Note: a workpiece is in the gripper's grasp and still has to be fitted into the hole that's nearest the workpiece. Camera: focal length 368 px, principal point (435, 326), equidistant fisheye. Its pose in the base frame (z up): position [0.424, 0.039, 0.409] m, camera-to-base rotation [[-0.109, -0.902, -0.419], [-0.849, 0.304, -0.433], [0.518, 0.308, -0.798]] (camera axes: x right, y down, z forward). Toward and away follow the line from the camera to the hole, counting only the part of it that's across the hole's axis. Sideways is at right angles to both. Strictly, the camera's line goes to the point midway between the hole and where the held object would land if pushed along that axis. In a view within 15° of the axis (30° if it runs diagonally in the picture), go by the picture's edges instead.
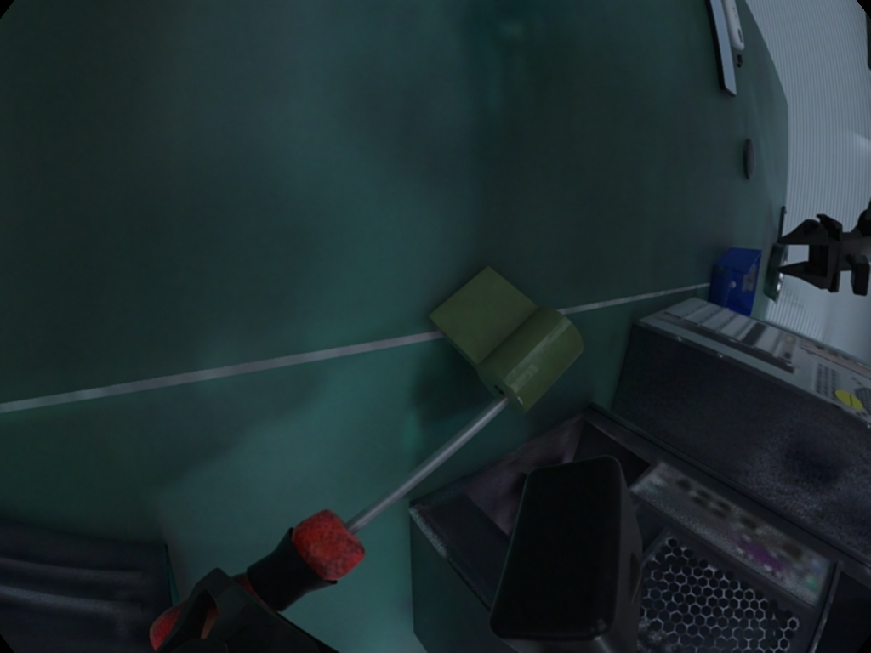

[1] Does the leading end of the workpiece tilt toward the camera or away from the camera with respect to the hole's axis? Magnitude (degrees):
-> away, 11°
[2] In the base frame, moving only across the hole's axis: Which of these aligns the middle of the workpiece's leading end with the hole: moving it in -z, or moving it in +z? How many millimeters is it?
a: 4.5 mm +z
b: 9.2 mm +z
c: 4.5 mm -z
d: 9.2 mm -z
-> c
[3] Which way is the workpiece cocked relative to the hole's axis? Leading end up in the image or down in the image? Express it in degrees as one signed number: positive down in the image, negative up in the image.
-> 1
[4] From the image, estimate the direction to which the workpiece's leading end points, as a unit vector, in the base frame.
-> [0.24, -0.97, -0.10]
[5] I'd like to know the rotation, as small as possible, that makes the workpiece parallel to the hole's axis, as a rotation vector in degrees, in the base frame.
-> [-5, -2, 9]
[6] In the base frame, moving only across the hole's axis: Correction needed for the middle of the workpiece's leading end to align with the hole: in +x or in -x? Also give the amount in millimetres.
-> +x, 1.5 mm
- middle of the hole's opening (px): (499, 390)
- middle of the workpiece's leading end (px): (505, 398)
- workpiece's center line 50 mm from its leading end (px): (421, 472)
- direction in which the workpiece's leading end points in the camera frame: [0.74, -0.54, 0.40]
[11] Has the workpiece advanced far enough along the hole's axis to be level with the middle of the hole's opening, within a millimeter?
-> yes
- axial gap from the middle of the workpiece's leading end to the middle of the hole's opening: 1.0 mm
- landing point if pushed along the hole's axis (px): (507, 396)
